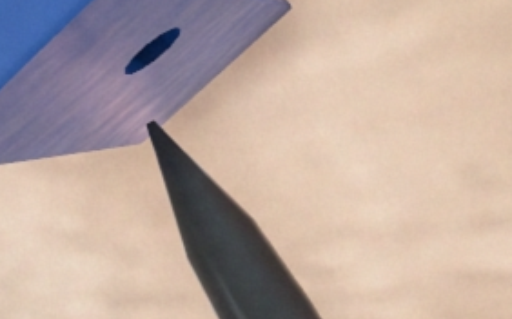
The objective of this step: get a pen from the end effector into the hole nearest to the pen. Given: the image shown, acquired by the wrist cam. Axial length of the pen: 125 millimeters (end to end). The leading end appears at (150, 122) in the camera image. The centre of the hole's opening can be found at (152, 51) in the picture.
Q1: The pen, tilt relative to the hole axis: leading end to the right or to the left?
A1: Right
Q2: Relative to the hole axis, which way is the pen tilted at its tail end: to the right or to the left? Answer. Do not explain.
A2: Left
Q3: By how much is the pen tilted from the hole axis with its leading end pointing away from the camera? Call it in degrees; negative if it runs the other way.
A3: 1
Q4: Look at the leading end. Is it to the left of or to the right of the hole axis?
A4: Left
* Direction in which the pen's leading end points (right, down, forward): [-0.51, -0.85, 0.16]
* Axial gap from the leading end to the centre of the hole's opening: 0.0059 m
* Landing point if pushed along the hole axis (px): (115, 79)
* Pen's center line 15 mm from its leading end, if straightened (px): (241, 237)
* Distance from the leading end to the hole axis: 0.0049 m
